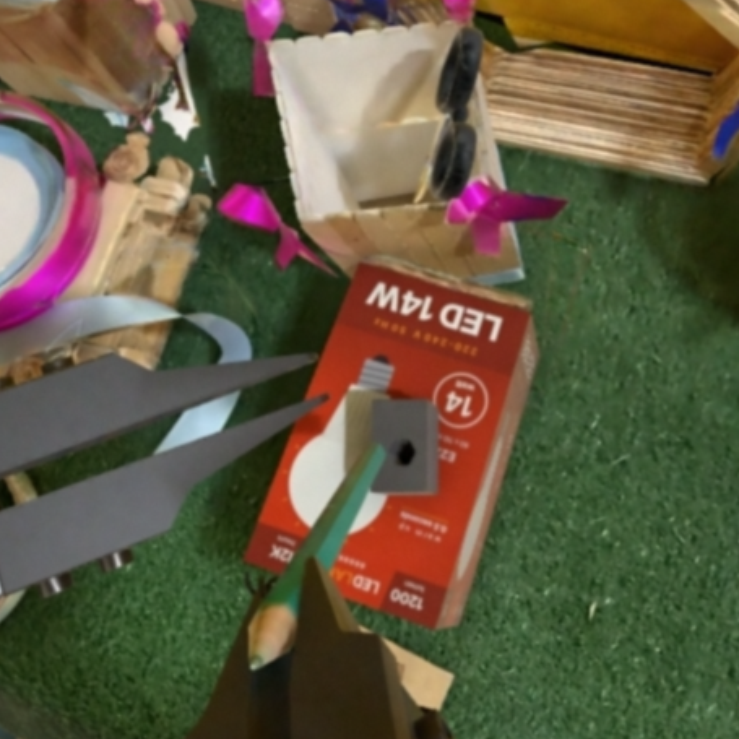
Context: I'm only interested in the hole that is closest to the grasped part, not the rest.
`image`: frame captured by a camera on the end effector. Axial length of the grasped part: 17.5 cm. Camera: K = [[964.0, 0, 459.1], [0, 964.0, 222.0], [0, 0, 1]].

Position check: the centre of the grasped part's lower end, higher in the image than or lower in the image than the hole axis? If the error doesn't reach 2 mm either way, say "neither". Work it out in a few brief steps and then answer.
Leading end at (373, 454), hole at (401, 452)
Gap along the axis ≈ 31.8 mm
Pushed straight in, it lands at (393, 461)
Its miss has a component of 8.9 px toward the bottom of the picture
Scale that way ≈ 3.04 px/mm
Offset = 8.9 / 3.04 = 2.9 mm
Final answer: lower
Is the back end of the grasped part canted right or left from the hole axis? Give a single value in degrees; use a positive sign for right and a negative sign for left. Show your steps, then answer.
Leading end at (373, 454)
50 mm back along its center line: (356, 484)
If it were straight, that would be at (333, 439)
The difference has a component of 23.6 px right
At about 3.81 px/mm, that's 23.6 / 3.81 = 6.2 mm
Its back end leans asin(6.2 / 50) = 7° that way, so its leading end points left
Final answer: 7
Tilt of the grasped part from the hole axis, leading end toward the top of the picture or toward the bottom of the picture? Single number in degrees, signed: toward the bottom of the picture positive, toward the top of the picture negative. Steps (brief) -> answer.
Leading end at (373, 454)
50 mm back along its center line: (356, 484)
If it were straight, that would be at (333, 439)
The difference has a component of 44.2 px toward the bottom of the picture
At about 4.01 px/mm, that's 44.2 / 4.01 = 11.0 mm
Its back end leans asin(11.0 / 50) = 13° that way, so its leading end points toward the top of the picture
Final answer: -13
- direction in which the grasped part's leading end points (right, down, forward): [0.00, 0.09, 1.00]
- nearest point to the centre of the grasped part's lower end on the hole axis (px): (383, 444)
